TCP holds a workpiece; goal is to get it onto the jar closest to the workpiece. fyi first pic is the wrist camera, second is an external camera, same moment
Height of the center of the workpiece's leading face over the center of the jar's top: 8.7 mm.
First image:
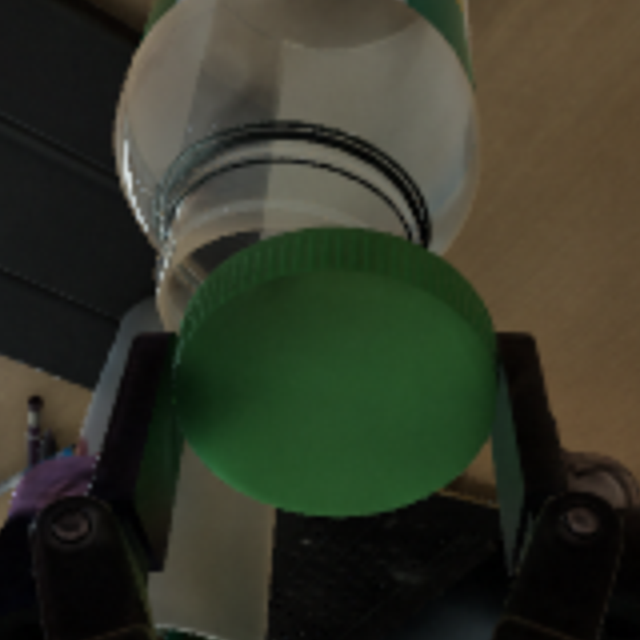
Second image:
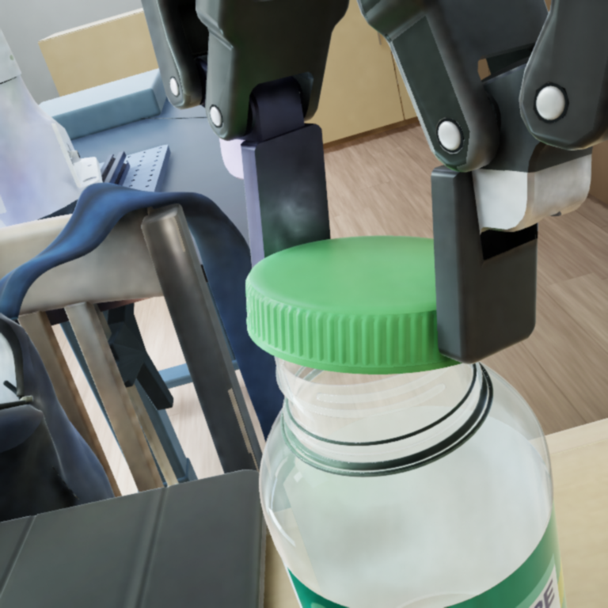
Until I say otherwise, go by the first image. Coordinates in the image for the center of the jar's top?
(284, 315)
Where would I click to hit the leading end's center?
(338, 364)
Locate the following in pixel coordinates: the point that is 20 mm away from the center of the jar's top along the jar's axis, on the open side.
(275, 402)
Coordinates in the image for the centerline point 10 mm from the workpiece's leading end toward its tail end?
(337, 399)
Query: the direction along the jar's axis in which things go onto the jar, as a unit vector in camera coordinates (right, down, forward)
[0.00, -0.76, 0.65]
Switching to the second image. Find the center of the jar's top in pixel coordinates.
(365, 329)
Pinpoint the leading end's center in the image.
(376, 317)
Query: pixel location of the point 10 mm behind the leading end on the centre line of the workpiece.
(376, 276)
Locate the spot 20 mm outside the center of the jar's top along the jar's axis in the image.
(347, 258)
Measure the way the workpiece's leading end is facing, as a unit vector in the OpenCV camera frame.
[0.04, 0.94, 0.34]
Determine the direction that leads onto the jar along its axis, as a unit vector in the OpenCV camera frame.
[0.25, 0.86, 0.45]
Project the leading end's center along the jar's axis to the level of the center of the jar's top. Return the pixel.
(384, 348)
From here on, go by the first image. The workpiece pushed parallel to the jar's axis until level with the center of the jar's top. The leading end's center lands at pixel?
(340, 329)
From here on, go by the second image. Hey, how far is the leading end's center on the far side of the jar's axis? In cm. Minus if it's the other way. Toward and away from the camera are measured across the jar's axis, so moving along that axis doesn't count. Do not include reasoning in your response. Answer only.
-1.07
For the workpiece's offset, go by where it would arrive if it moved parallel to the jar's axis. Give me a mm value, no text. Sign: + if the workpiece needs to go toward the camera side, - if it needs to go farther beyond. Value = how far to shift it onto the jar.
-10.7
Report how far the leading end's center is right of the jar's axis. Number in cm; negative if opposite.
0.32
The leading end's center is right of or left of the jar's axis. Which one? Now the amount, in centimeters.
0.32 cm right
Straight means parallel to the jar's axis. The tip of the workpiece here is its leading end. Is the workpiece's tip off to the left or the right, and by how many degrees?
The left, 12.1°
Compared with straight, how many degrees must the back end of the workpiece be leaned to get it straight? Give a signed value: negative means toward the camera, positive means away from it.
-7.4°
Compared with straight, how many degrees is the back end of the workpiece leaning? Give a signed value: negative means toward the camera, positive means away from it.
+7.4°
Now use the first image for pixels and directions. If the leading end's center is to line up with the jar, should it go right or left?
Left
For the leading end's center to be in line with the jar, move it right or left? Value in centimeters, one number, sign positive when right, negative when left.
-1.08
